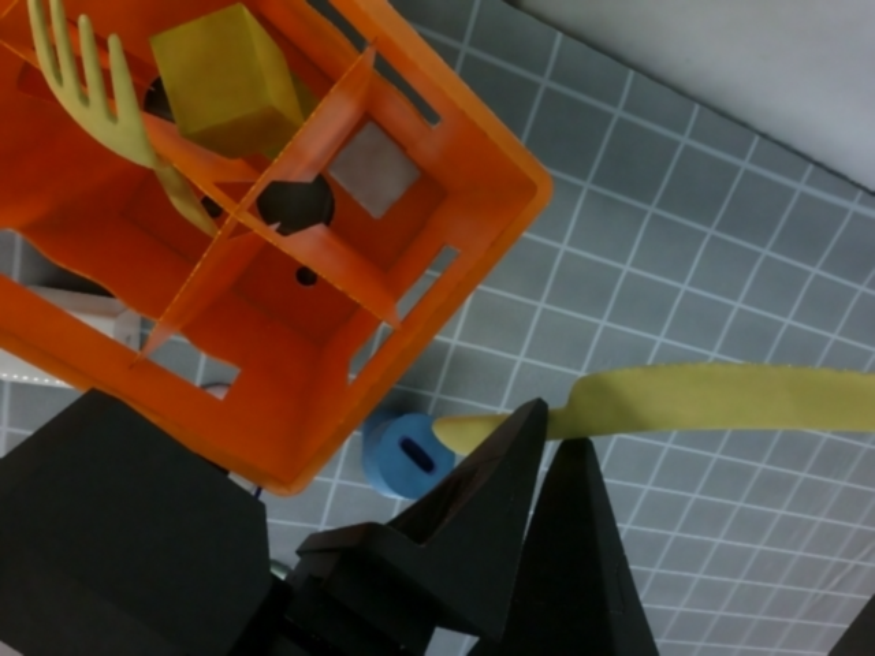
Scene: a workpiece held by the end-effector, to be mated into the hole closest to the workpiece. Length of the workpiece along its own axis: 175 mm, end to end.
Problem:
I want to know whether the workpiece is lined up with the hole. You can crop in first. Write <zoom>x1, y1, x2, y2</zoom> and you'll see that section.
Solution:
<zoom>340, 340, 500, 500</zoom>
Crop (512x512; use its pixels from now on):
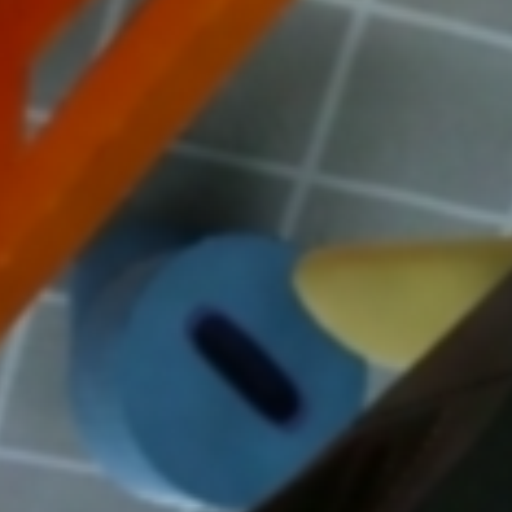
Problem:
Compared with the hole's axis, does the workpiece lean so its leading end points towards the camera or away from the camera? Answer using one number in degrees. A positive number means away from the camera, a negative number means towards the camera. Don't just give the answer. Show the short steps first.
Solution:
If it were straight, the workpiece would be seen about 24° from end-on
It's seen about 27° from end-on
Its back end leans 27 - 24 = 3° away from the camera, so its leading end points towards the camera
Answer: -3
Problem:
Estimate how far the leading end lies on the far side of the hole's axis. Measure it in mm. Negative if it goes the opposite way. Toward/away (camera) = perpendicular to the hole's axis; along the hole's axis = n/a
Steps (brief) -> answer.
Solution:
Leading end at [322, 312], hole at [247, 367]
Gap along the axis ≈ 30.2 mm
Pushed straight in, it lands at [253, 326]
Its miss has a component of 11.9 px away from the camera
Scale that way ≈ 5.4 px/mm
Offset = 11.9 / 5.4 = 2.2 mm
Answer: 2.2
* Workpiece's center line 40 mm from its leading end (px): [458, 294]
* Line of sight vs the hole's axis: 21°
